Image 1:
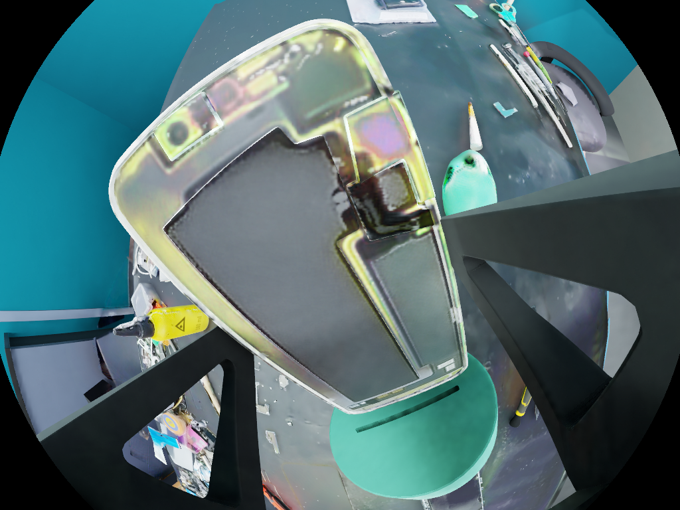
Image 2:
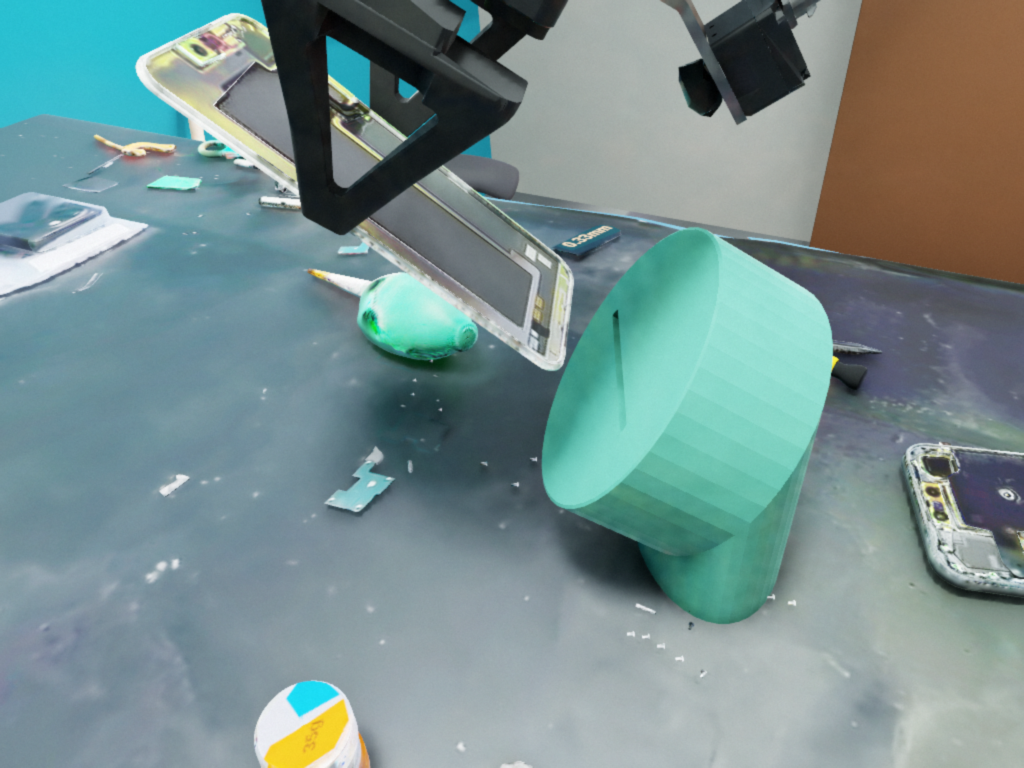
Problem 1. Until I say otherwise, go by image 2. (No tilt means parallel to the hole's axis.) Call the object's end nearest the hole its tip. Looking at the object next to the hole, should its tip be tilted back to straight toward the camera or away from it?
Its tip should be tilted back toward the camera.
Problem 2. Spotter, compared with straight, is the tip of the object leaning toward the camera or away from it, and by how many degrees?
Away from the camera, 2.7°
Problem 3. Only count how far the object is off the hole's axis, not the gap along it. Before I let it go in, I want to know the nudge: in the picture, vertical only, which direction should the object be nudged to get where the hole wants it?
Down
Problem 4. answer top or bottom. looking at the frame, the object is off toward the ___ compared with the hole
top
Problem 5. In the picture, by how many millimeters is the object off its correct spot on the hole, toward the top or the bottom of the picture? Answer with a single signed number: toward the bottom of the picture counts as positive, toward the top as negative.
-6.3 mm
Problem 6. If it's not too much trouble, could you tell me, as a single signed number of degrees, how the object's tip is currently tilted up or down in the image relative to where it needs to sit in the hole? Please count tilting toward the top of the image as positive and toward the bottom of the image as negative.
-9.1°
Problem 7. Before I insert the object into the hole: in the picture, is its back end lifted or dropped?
Lifted
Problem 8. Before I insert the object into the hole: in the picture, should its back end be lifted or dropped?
Dropped
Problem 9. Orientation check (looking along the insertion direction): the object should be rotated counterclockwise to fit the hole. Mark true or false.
True
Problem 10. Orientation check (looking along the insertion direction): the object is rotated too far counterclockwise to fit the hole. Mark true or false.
False
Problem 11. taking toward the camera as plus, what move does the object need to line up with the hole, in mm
+6.4 mm
